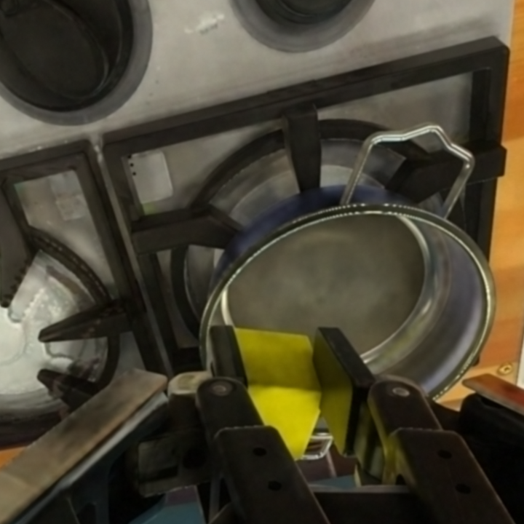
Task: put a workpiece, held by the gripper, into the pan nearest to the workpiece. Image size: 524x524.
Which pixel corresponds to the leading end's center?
[255, 364]

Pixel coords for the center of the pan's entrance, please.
[344, 339]

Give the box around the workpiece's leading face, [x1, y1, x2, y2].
[206, 325, 308, 400]

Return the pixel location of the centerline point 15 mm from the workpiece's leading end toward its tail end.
[261, 393]

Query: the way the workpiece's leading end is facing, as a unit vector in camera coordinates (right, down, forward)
[-0.02, -0.56, 0.83]

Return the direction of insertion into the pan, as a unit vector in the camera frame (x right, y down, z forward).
[-0.01, -0.58, 0.81]

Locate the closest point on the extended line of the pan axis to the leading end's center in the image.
[347, 346]

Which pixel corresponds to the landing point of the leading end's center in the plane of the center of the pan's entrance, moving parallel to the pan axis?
[254, 356]

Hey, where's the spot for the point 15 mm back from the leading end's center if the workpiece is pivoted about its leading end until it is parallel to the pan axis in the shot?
[261, 394]

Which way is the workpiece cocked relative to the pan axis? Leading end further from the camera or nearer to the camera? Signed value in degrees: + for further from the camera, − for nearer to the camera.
1

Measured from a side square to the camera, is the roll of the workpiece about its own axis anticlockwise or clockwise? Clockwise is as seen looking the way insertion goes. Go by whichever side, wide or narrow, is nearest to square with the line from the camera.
Clockwise

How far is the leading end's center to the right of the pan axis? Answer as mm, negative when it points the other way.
-31.1

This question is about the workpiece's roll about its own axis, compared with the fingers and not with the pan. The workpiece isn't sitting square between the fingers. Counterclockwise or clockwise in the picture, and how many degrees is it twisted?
Clockwise, 7°

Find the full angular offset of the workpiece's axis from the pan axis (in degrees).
1°
